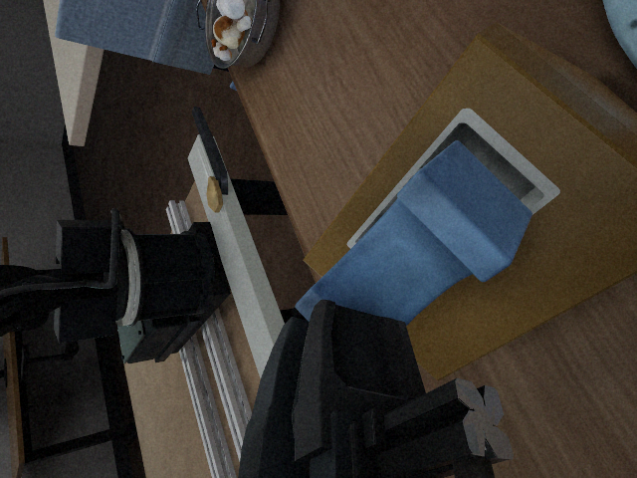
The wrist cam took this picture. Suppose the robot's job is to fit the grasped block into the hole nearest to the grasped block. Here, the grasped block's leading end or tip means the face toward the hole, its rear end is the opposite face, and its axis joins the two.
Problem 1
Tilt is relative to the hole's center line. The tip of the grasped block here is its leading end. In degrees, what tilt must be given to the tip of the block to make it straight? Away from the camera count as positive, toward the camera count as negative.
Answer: -5°

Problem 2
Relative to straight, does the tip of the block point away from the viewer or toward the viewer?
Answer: away

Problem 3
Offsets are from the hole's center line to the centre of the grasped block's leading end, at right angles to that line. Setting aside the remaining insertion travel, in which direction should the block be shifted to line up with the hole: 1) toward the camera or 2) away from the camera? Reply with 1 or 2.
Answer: 2

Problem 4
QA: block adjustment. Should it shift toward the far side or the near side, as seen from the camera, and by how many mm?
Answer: Far side, 5.0 mm
